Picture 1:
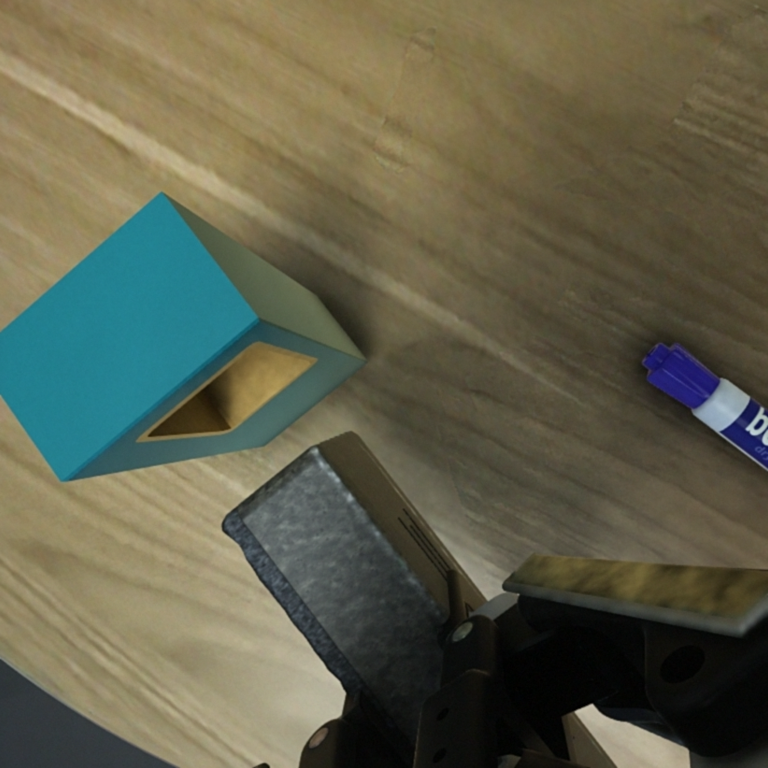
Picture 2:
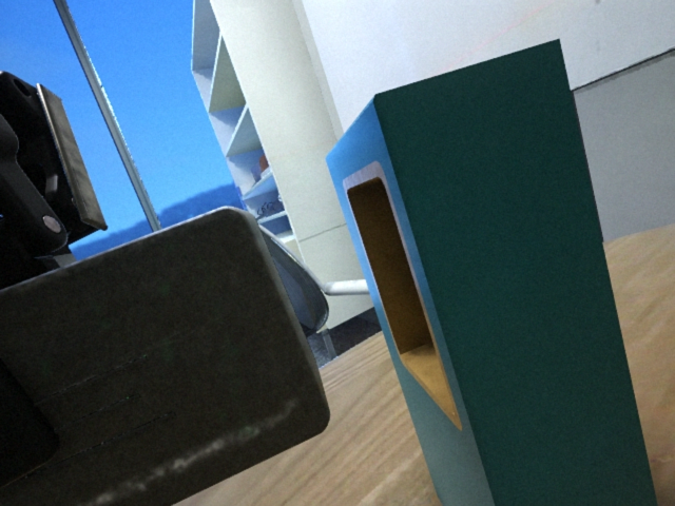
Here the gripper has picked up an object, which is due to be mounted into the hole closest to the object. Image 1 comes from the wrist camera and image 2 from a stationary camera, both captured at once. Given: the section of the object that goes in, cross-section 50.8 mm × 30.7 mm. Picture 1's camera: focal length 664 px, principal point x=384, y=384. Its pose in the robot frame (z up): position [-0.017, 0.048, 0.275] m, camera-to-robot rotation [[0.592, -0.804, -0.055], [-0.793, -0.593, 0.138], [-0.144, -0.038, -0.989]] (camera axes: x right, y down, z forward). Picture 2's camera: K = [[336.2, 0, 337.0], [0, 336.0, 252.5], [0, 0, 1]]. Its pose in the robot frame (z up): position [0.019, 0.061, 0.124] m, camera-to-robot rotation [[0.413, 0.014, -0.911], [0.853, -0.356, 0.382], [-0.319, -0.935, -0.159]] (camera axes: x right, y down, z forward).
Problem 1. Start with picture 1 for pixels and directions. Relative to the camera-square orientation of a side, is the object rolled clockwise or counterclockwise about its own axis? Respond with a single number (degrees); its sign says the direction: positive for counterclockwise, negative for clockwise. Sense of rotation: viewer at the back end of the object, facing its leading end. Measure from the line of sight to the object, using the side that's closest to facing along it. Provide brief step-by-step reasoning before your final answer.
Across its leading end, its midline runs from x=250, y=502 to x=335, y=433
Square to the camera, that would run from x=247, y=503 to x=337, y=434
So it's rolled about 17° counterclockwise
Answer: 17

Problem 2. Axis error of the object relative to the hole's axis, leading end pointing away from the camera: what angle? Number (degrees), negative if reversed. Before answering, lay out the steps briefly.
If it were straight, the object would be seen about 84° from end-on
It's seen about 86° from end-on
Its back end leans 86 - 84 = 2° away from the camera, so its leading end points toward the camera
Answer: -2

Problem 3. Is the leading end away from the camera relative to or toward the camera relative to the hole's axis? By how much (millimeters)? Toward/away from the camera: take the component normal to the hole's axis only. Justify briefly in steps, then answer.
Picture 1: leading end at x=292, y=468, hole at x=239, y=395
Picture 2: leading end at x=288, y=303, hole at x=392, y=287
Let g be the gap along the axis, d the offset away from picture 1's camera, and s the offset to the right in picture 1
s ≈ -0.4 mm
In picture 1 it looks 23.7 mm out along the axis: 0.97 g + 0.23 d = 23.7
In picture 2 it looks -5.5 mm across the axis (down is positive): 0.83 d + 0.56 s = -5.5
Solving: g = 25.9 mm, d = -6.4 mm
Answer: Toward, 6.4 mm

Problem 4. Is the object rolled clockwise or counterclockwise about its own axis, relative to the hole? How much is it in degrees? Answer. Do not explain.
Counterclockwise, 1°

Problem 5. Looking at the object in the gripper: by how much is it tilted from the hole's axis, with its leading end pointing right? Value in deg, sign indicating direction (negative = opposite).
-1
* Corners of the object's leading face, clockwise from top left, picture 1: x=215, y=521, x=313, y=442, x=352, y=427, x=277, y=487
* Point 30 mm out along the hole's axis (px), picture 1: x=304, y=481
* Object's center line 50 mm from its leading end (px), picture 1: x=410, y=621
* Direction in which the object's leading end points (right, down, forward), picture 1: [-0.62, -0.78, 0.08]
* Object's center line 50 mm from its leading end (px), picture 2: x=77, y=392
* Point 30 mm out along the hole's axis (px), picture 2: x=281, y=330
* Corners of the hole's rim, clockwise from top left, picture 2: x=345, y=189, x=381, y=175, x=456, y=419, x=399, y=355
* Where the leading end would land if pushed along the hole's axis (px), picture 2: x=387, y=265
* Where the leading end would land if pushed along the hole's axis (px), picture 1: x=235, y=391

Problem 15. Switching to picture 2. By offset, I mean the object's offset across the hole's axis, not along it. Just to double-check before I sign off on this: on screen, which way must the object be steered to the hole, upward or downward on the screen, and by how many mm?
Downward, 5.6 mm

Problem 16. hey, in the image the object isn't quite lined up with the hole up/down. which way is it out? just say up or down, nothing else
up
